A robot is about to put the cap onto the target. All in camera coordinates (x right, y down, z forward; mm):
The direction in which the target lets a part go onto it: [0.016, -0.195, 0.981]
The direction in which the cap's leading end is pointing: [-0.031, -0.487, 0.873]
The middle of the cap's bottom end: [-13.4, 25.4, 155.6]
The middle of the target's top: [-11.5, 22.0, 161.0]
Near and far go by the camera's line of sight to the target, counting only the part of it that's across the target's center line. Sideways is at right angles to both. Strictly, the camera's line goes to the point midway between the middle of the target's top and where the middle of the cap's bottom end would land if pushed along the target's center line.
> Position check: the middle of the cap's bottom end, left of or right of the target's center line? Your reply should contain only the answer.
Left
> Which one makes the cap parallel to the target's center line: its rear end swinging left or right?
Left
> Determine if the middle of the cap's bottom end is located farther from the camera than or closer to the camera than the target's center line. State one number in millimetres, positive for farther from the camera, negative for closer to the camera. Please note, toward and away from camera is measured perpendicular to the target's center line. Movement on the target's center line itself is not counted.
3
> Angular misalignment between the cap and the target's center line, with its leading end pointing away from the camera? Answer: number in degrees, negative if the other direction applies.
-17
